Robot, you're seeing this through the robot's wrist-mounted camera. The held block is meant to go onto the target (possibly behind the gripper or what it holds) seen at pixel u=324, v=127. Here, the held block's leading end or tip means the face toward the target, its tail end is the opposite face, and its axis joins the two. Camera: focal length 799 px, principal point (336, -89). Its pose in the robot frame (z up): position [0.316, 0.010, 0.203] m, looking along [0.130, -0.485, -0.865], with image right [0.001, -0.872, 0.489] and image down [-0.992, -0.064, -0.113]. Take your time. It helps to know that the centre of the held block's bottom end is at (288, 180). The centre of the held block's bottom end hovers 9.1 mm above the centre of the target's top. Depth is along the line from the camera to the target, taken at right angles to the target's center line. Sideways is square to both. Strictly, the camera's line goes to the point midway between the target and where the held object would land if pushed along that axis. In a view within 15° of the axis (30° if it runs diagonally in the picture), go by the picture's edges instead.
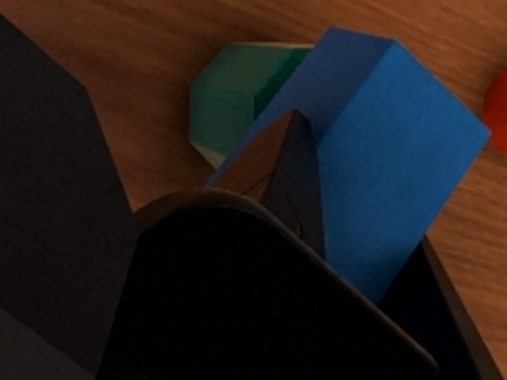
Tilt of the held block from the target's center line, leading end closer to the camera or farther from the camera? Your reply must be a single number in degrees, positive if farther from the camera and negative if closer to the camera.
3
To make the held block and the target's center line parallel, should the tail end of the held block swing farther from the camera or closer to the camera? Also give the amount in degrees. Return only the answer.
Farther, 3 degrees
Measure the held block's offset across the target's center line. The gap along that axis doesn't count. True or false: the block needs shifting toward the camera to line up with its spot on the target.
False
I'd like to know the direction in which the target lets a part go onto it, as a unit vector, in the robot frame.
[0.00, 0.00, -1.00]
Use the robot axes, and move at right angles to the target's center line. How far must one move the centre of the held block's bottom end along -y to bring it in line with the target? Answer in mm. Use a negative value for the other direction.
13
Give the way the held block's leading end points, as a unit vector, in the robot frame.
[0.07, -0.08, -0.99]
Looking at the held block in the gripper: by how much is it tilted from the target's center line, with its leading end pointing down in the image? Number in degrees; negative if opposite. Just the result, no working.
-5
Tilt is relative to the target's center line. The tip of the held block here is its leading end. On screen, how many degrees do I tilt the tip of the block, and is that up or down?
5°, down
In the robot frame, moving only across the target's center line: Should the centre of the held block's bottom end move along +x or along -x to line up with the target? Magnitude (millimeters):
+x, 9 mm
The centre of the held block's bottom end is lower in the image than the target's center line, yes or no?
Yes
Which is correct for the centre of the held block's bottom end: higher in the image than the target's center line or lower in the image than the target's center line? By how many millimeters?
Lower, 13 mm
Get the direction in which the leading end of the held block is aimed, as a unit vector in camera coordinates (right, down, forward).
[-0.42, 0.05, 0.91]
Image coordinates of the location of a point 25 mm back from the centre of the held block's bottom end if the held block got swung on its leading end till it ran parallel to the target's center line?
(349, 205)
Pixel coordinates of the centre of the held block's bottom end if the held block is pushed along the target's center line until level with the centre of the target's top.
(269, 172)
